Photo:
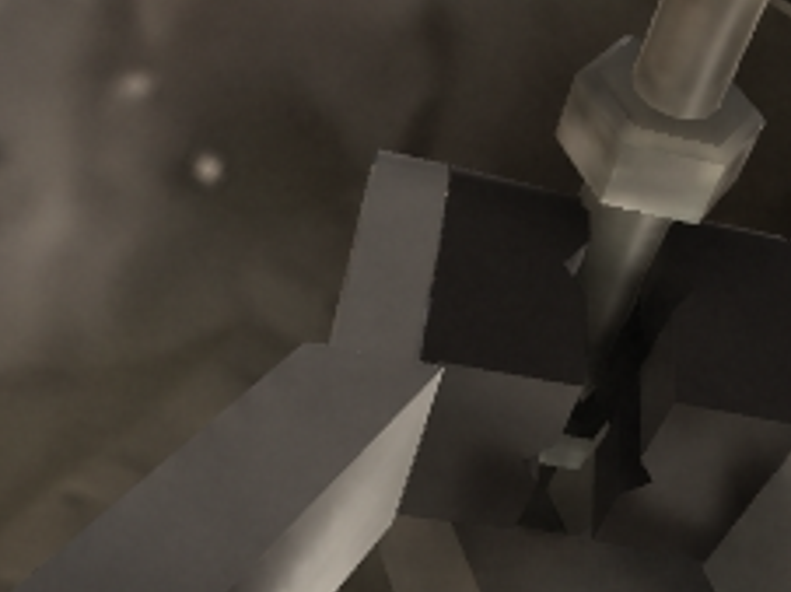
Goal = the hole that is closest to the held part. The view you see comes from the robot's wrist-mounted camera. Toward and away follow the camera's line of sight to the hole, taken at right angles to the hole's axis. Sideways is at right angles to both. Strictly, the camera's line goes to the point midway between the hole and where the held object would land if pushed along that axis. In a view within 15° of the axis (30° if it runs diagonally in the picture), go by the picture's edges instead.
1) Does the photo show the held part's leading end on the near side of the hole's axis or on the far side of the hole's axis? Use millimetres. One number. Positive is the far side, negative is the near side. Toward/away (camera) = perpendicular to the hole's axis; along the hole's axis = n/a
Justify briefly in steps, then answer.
Leading end at (540, 409), hole at (544, 466)
Gap along the axis ≈ 7.1 mm
Pushed straight in, it lands at (520, 453)
Its miss has a component of 0.8 px to the far side
Scale that way ≈ 10.48 px/mm
Offset = 0.8 / 10.48 = 0.1 mm
Answer: 0.1

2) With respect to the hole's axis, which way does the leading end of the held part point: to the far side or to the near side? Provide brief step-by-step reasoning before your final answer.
If it were straight, the held part would be seen about 34° from end-on
It's seen about 38° from end-on
Its tail end leans 38 - 34 = 4° to the far side, so its leading end points to the near side
Answer: Near side
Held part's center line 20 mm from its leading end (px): (611, 241)
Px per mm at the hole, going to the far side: 10.5
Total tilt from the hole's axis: 4°
